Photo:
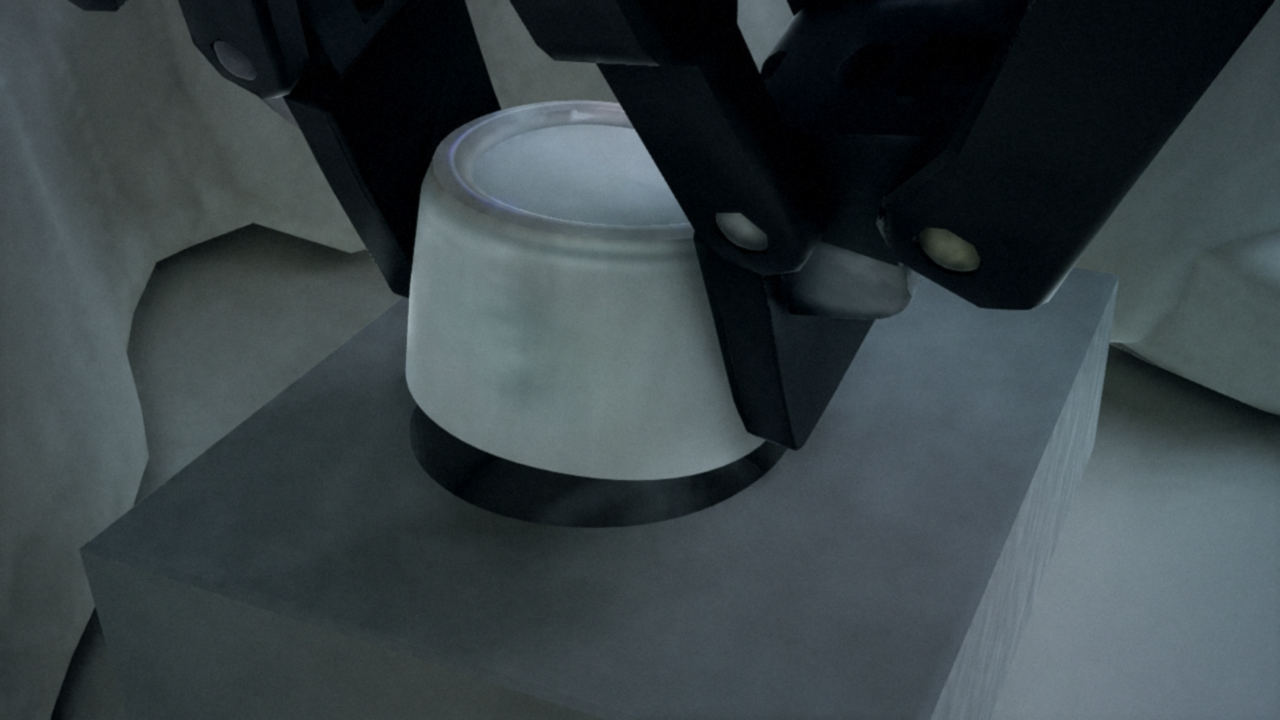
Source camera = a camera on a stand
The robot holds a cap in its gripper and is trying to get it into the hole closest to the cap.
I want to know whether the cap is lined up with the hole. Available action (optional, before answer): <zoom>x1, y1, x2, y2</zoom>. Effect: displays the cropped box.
<zoom>310, 40, 940, 670</zoom>
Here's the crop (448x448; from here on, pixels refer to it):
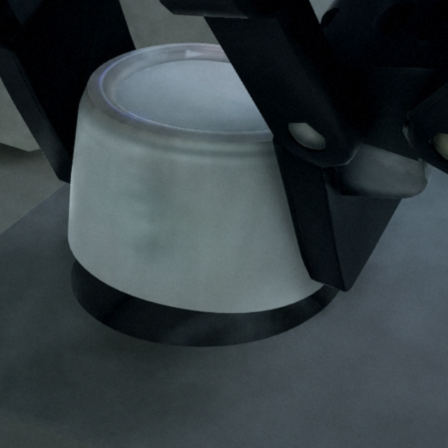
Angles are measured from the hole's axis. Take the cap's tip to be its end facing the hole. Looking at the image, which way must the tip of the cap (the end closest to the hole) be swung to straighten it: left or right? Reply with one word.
right
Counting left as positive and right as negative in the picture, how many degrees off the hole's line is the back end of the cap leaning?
-8°
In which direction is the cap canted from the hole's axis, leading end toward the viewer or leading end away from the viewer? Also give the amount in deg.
1 degree toward
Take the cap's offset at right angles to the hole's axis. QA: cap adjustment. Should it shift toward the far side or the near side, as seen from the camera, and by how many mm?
Near side, 0.7 mm
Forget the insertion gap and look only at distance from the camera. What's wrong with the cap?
Too far from the camera.
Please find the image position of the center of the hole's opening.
(208, 264)
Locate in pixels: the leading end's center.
(205, 240)
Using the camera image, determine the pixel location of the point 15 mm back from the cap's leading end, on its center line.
(213, 158)
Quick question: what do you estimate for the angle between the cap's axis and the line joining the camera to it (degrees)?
60
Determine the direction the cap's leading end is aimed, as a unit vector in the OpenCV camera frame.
[-0.11, 0.87, 0.48]
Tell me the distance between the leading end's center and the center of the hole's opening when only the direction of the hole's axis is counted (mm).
4.4
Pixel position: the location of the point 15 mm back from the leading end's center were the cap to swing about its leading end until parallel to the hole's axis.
(200, 158)
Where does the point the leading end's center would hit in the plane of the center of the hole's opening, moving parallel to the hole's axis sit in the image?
(206, 262)
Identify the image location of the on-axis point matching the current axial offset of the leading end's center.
(207, 241)
